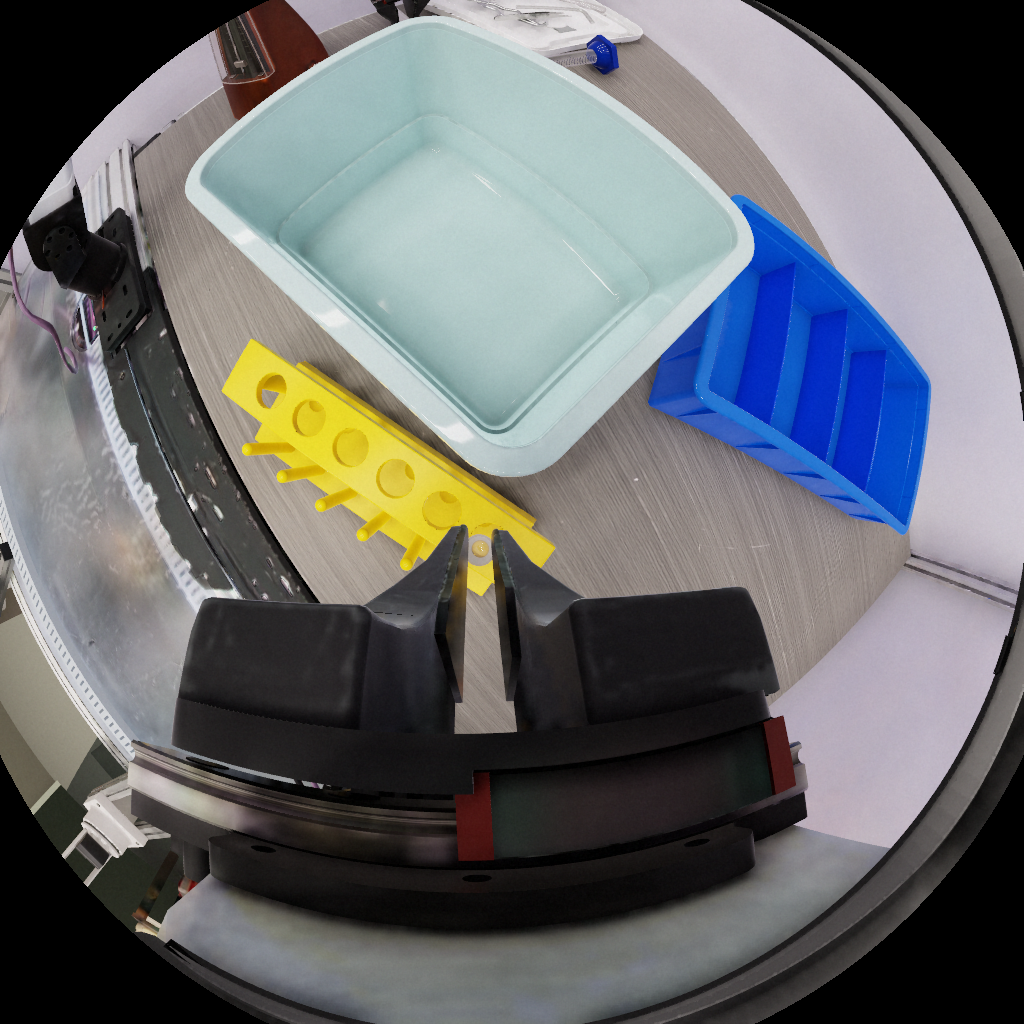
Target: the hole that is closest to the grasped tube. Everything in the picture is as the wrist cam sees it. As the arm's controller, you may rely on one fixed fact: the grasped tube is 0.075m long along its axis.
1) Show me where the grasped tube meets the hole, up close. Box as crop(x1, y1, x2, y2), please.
crop(420, 480, 520, 580)
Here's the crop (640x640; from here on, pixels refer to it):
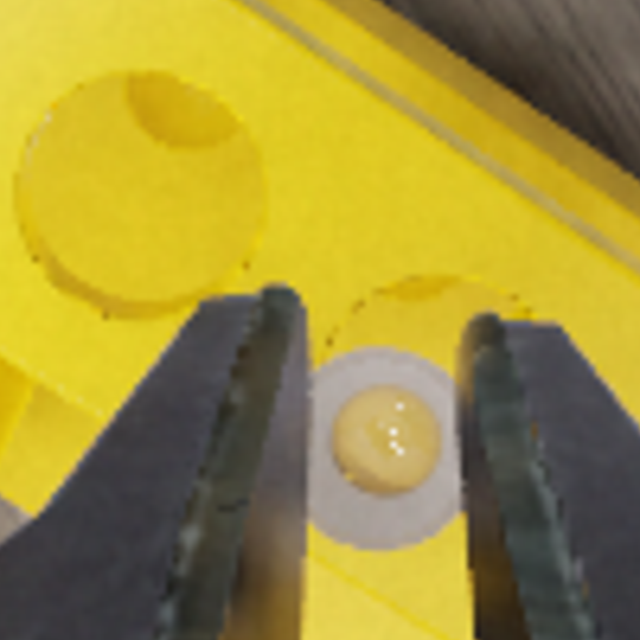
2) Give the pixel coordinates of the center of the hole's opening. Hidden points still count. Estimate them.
(440, 396)
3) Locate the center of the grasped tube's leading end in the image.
(386, 440)
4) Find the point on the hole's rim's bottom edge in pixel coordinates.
(441, 513)
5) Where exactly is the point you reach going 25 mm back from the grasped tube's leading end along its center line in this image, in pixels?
(384, 442)
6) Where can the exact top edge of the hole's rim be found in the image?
(438, 276)
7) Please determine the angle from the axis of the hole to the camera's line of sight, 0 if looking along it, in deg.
14 degrees
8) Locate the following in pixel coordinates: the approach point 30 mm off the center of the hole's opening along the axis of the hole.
(457, 491)
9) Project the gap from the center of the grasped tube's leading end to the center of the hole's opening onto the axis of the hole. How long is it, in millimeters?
Unclear when looking along the axis: about 0 to 14 mm. A look from the side would settle it.
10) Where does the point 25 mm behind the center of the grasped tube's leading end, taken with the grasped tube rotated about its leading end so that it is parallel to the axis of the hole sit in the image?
(394, 522)
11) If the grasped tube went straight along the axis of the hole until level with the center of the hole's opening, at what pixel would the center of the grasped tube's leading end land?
(386, 435)
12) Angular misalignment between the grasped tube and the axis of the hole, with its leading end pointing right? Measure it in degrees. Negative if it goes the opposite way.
+1
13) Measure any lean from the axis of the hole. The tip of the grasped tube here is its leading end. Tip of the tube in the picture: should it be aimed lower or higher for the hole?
higher
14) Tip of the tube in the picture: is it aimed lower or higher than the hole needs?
lower
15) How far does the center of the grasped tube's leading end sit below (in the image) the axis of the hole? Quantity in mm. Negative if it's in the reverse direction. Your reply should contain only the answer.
+3.4
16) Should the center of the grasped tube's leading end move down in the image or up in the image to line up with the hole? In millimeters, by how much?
up, 3.4 mm
